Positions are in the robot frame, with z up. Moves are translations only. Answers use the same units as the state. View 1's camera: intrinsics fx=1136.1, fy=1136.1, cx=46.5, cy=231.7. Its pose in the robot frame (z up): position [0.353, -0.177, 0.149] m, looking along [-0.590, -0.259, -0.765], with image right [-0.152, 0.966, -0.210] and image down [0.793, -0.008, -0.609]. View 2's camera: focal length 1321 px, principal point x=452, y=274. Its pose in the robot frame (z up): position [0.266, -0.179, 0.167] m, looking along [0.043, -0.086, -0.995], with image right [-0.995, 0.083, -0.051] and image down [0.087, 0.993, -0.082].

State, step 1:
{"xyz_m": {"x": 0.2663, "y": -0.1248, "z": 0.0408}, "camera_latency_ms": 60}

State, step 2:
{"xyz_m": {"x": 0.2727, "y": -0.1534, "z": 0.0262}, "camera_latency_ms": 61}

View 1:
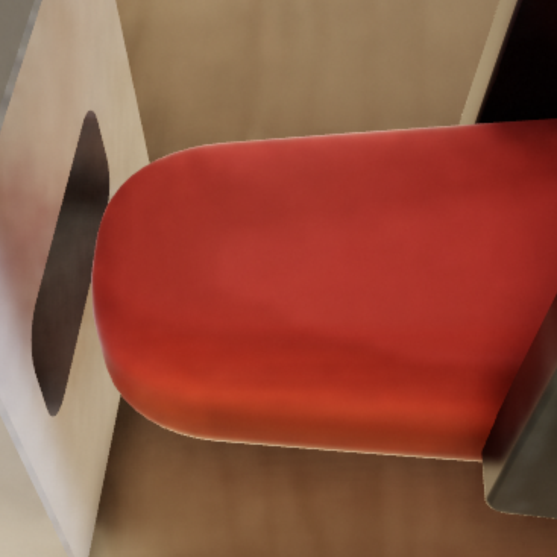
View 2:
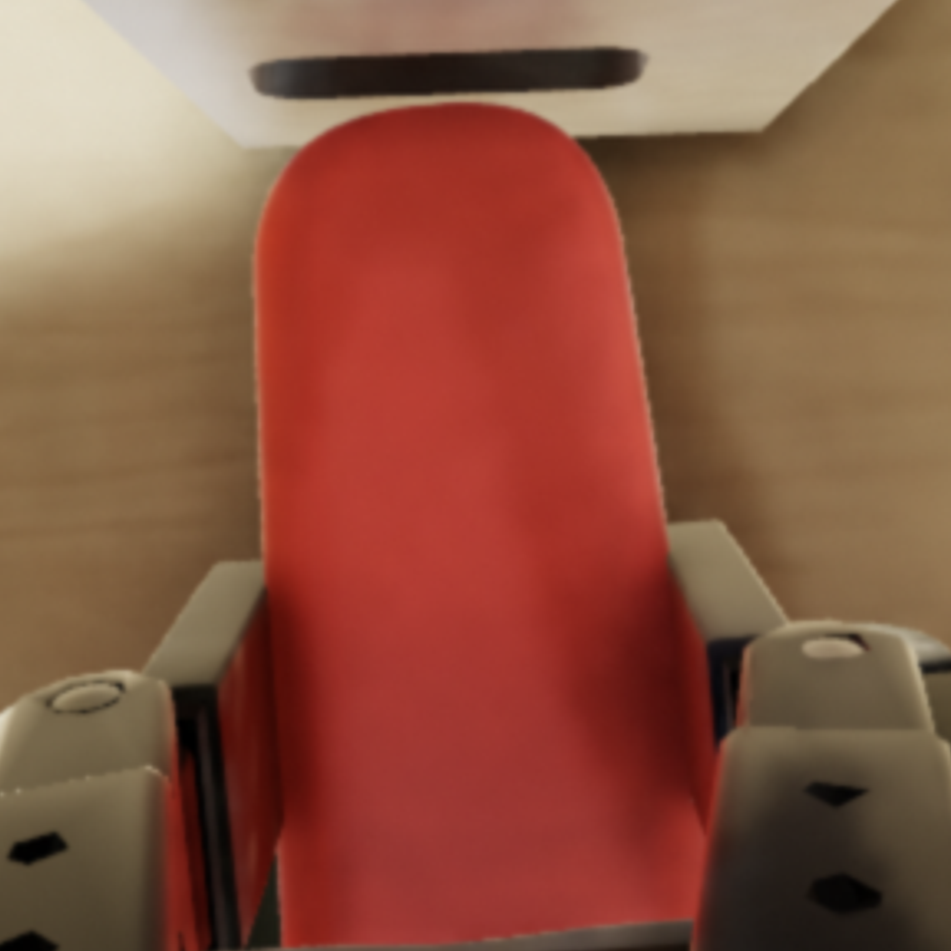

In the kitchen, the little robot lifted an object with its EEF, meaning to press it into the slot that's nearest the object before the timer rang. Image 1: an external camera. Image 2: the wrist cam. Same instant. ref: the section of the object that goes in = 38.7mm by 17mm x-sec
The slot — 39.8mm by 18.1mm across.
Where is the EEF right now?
{"x": 0.2727, "y": -0.1534, "z": 0.0262}

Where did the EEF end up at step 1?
{"x": 0.2663, "y": -0.1248, "z": 0.0408}

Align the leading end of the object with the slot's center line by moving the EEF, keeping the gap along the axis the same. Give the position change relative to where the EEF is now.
{"x": -0.0024, "y": 0.0001, "z": 0.0023}

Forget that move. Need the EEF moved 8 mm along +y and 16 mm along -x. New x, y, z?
{"x": 0.2567, "y": -0.1454, "z": 0.0262}
